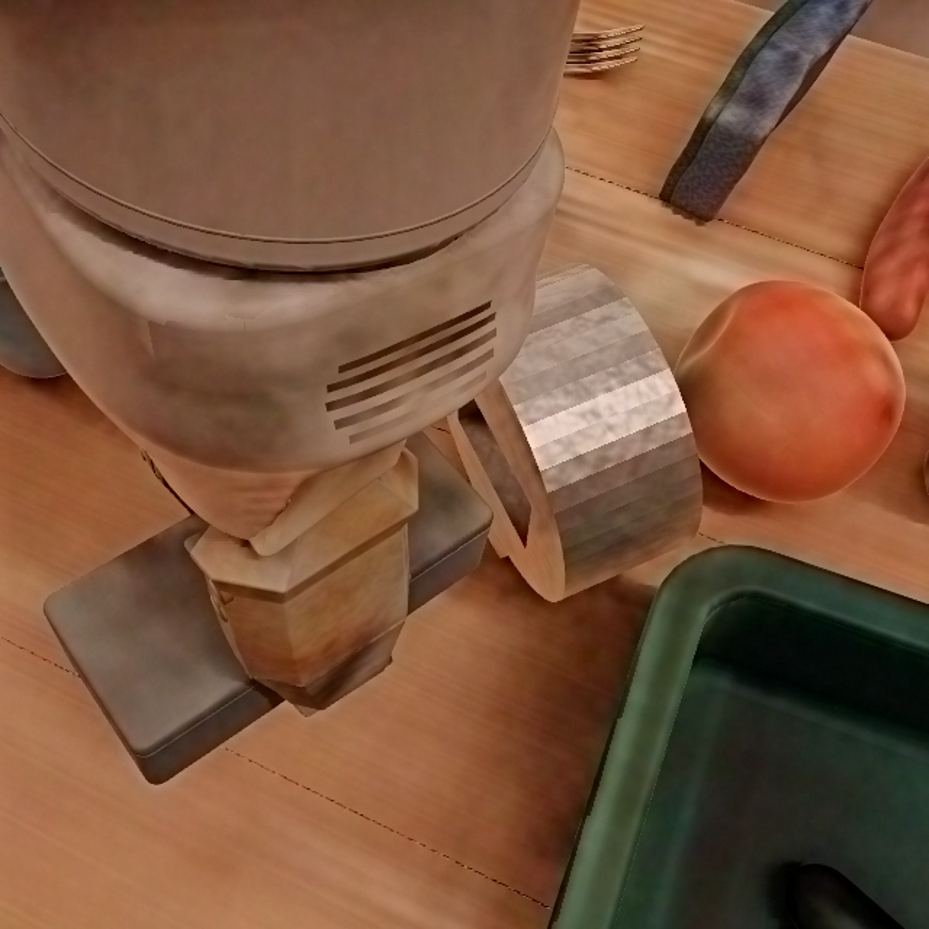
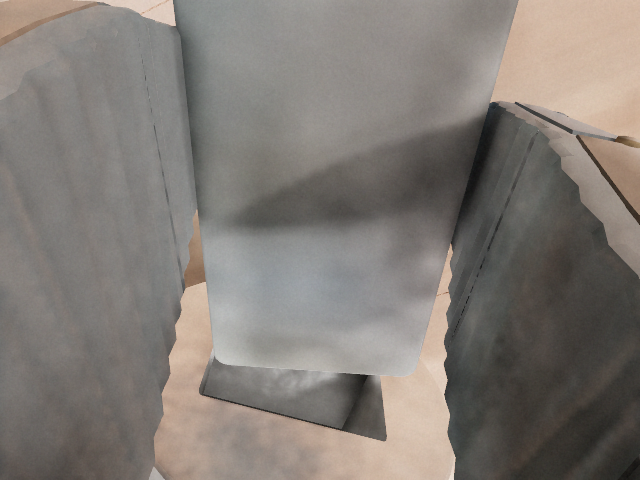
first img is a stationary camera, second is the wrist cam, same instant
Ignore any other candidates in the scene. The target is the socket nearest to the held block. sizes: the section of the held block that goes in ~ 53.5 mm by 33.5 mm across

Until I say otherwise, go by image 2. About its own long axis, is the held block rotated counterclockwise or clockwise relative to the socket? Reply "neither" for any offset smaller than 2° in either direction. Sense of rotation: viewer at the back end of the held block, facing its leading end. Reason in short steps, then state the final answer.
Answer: Across its leading end, its midline runs from (229, 320) to (404, 332)
Matched to the socket, that would run from (230, 319) to (404, 334)
So it's rolled about 1° counterclockwise
So: neither
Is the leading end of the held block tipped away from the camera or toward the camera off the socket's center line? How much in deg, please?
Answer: Away, 12°
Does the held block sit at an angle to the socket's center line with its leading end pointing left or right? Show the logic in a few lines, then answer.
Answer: Leading end at (317, 326)
50 mm back along its center line: (329, 176)
If it were straight, that would be at (379, 172)
The difference has a component of 43.4 px left
At about 4.2 px/mm, that's 43.4 / 4.2 = 10.3 mm
Its back end leans asin(10.3 / 50) = 12° that way, so its leading end points right
So: Right
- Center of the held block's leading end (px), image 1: (440, 481)
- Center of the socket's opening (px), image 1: (491, 459)
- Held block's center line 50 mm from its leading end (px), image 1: (313, 560)
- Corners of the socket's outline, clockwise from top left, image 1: (457, 366), (531, 506), (525, 549), (457, 419)
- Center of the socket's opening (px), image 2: (299, 374)
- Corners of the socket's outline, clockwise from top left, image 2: (223, 316), (378, 358), (387, 442), (196, 394)
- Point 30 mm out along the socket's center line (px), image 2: (329, 297)
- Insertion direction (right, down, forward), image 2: [-0.31, 0.84, 0.44]
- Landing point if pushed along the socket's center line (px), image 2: (298, 372)
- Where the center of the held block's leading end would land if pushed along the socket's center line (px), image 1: (492, 460)
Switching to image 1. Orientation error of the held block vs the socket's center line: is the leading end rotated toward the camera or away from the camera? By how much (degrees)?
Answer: Away, 15°
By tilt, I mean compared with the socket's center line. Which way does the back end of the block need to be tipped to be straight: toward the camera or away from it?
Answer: The back end needs to be tipped away from the camera.
